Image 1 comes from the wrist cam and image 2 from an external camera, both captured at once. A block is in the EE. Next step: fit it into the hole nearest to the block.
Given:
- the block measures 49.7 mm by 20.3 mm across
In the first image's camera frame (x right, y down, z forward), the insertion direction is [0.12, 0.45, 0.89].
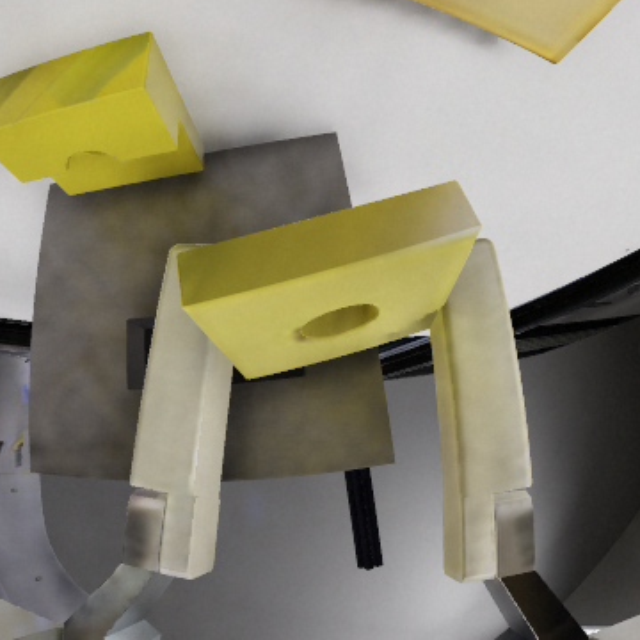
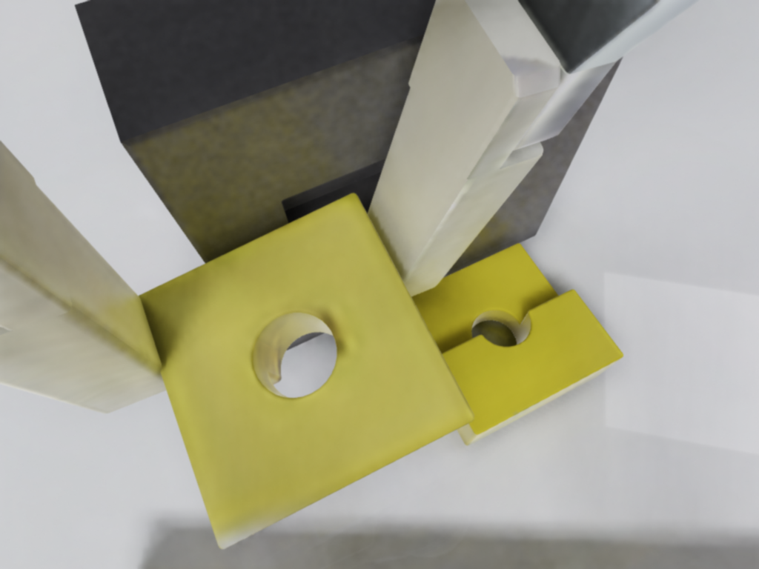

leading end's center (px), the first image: (330, 320)
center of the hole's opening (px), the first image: (209, 347)
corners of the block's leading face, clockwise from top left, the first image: (232, 310), (406, 263), (432, 328), (246, 380)
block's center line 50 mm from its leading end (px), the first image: (320, 217)
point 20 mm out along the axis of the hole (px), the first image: (185, 333)
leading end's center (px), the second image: (261, 259)
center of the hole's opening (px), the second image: (390, 187)
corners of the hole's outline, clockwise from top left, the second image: (281, 200), (491, 116), (476, 177), (298, 252)
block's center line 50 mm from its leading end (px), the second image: (355, 474)
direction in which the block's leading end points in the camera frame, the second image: [-0.44, -0.85, 0.30]
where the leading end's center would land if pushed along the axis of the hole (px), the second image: (257, 250)
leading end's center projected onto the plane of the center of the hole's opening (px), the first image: (331, 323)
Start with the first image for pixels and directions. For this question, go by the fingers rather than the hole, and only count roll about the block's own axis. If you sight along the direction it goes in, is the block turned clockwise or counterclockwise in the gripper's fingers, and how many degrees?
Counterclockwise, 15 degrees
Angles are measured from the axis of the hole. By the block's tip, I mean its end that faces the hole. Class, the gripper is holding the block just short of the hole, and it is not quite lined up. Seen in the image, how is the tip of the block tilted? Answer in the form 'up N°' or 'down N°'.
down 7°
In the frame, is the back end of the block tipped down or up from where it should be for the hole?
up
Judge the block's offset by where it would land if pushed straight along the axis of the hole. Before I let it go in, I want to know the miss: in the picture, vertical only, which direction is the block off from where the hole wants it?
Up
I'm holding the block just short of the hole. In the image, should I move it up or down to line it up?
down
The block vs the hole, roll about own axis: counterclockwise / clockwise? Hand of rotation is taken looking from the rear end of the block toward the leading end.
counterclockwise
